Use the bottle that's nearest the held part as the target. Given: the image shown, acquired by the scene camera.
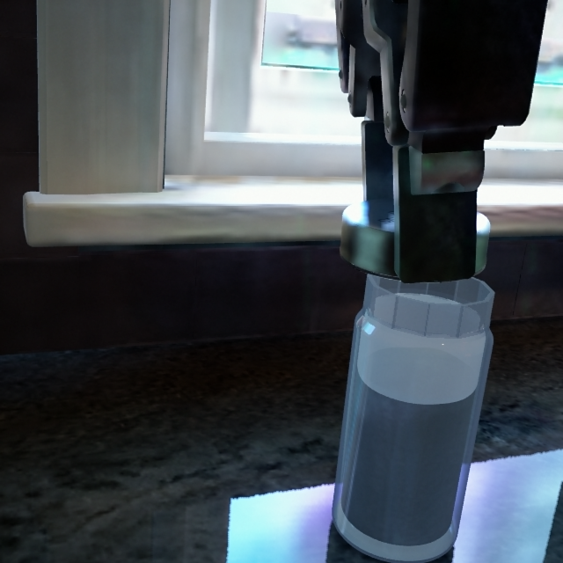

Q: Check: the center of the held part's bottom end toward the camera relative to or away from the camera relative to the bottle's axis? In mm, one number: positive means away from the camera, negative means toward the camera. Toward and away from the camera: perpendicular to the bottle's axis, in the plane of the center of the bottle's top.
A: 4
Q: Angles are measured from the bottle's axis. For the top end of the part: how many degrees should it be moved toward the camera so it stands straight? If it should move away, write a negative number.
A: -2.4°
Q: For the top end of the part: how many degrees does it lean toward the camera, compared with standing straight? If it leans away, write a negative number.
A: +2.4°
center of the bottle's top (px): (430, 283)
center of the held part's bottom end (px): (411, 258)
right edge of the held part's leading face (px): (485, 265)
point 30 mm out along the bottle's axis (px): (444, 187)
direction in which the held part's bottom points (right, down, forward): [-0.03, 0.94, 0.35]
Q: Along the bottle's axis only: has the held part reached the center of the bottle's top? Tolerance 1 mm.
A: no
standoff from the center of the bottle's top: 6 mm
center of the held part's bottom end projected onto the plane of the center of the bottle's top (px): (409, 276)
